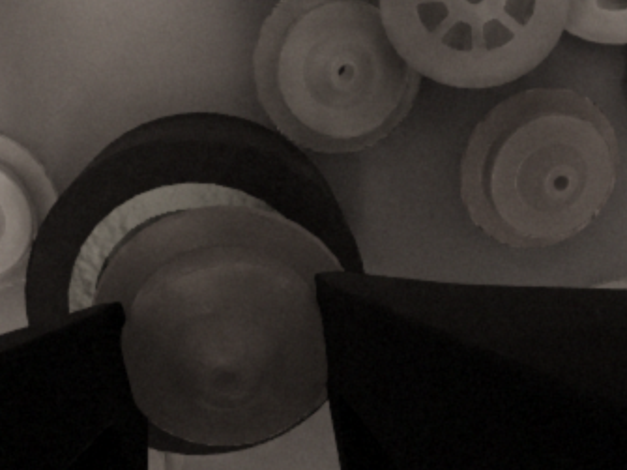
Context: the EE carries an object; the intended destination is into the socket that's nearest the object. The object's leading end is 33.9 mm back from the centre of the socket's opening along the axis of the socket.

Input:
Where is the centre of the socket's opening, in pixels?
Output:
(197, 309)

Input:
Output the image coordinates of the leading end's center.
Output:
(225, 326)

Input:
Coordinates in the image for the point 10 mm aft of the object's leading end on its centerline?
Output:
(226, 375)

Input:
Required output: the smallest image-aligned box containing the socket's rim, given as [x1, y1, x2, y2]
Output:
[94, 208, 300, 400]

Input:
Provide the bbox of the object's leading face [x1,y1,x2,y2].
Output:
[91, 201, 355, 435]

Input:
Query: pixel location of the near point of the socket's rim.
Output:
(206, 209)

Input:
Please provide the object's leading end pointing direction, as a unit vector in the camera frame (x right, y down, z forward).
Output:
[-0.07, -0.45, 0.89]

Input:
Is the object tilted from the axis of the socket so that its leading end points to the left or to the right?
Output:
Left

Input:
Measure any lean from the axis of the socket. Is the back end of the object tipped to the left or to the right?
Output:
right

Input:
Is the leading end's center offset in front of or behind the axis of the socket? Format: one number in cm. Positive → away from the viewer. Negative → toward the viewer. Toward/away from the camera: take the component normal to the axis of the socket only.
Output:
-1.15

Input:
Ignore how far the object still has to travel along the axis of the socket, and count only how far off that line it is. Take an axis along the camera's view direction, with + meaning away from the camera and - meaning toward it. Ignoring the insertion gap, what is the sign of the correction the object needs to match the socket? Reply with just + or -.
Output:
+

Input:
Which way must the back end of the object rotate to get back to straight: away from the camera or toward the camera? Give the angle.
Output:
Toward the camera, 5°

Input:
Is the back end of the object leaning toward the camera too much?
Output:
No
